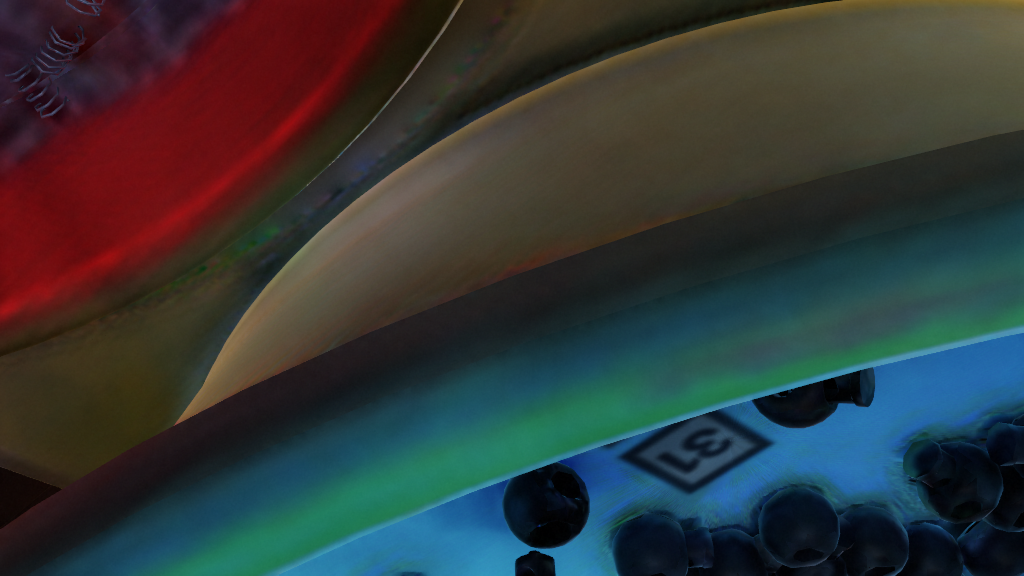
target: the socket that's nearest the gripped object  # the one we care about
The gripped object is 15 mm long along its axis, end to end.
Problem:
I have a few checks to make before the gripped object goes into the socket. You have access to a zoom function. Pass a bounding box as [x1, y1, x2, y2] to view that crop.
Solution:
[500, 456, 620, 576]
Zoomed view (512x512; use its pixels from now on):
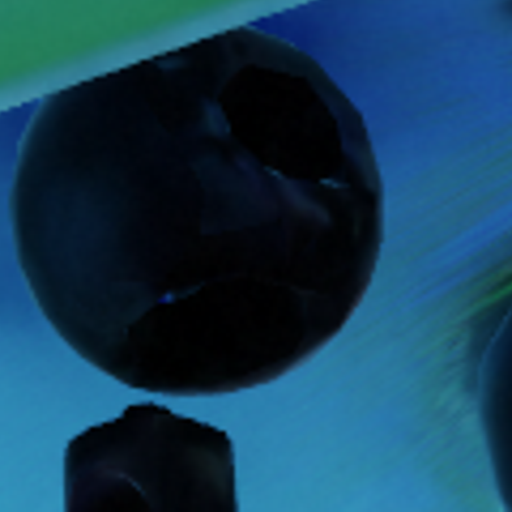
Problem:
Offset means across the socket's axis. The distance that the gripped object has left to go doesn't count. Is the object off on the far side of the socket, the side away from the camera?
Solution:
Yes
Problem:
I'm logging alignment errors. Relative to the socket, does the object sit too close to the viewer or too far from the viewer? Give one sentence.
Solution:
It sits too far from the viewer.
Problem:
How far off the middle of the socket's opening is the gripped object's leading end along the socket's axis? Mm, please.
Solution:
1.0 mm
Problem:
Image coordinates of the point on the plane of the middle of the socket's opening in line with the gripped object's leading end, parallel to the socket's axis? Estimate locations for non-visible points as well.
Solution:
x=142, y=395
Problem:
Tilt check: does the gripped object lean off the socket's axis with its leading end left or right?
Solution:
right
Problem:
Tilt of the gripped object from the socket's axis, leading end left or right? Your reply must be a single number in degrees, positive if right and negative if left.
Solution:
6
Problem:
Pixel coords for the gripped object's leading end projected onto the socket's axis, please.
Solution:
x=223, y=350
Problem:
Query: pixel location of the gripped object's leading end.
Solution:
x=145, y=413
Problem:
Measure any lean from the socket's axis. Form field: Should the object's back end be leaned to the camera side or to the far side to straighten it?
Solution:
The back end should be leaned 3° to the camera side.
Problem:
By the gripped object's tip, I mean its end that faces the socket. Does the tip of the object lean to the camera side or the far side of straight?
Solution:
It leans to the camera side, by 3°.
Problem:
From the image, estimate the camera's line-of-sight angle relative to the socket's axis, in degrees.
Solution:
60 degrees
